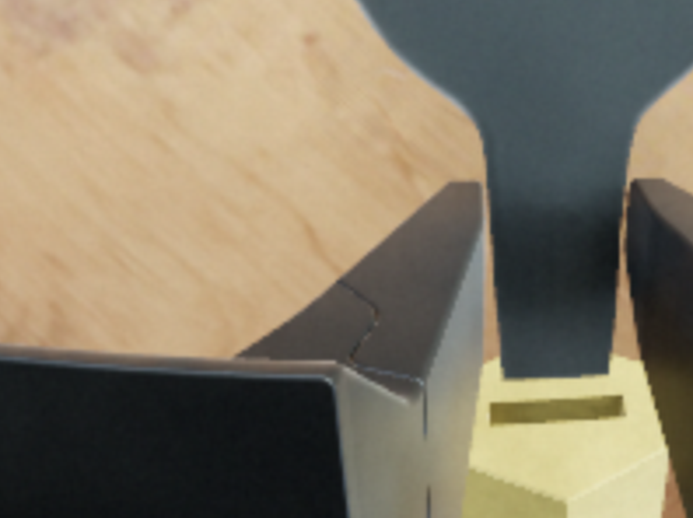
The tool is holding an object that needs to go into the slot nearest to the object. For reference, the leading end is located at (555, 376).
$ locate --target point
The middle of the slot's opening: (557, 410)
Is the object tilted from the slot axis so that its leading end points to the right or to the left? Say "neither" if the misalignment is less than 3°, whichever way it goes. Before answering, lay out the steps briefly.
Leading end at (555, 376)
30 mm back along its center line: (555, 173)
If it were straight, that would be at (555, 182)
The difference has a component of 0.6 px to the right
At about 8.57 px/mm, that's 0.6 / 8.57 = 0.1 mm
Its tail end leans asin(0.1 / 30) = 0° that way
Final answer: neither
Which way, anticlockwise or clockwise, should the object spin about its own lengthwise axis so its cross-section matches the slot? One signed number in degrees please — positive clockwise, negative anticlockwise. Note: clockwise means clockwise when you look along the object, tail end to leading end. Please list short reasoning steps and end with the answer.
Across its leading end, its midline runs from (501, 378) to (609, 373)
Matched to the slot, that would run from (501, 378) to (608, 373)
So it's rolled about 1° clockwise
Final answer: -1
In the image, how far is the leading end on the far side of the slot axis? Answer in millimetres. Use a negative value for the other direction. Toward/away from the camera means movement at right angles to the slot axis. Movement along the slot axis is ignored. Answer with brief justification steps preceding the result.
Leading end at (555, 376), slot at (557, 410)
Gap along the axis ≈ 11.0 mm
Pushed straight in, it lands at (555, 433)
Its miss has a component of 23.0 px nearer to the camera
Scale that way ≈ 4.9 px/mm
Offset = 23.0 / 4.9 = 4.7 mm
Final answer: -4.7
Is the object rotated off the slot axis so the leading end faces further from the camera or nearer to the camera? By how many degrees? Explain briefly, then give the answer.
Leading end at (555, 376)
30 mm back along its center line: (555, 173)
If it were straight, that would be at (555, 182)
The difference has a component of 10.2 px further from the camera
At about 4.3 px/mm, that's 10.2 / 4.3 = 2.4 mm
Its tail end leans asin(2.4 / 30) = 5° that way, so its leading end points nearer to the camera
Final answer: 5° nearer
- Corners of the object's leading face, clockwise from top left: (501, 375), (608, 370), (609, 376), (501, 381)
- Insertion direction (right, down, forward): [0.06, 0.91, 0.42]
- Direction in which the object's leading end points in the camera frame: [0.05, 0.94, 0.35]
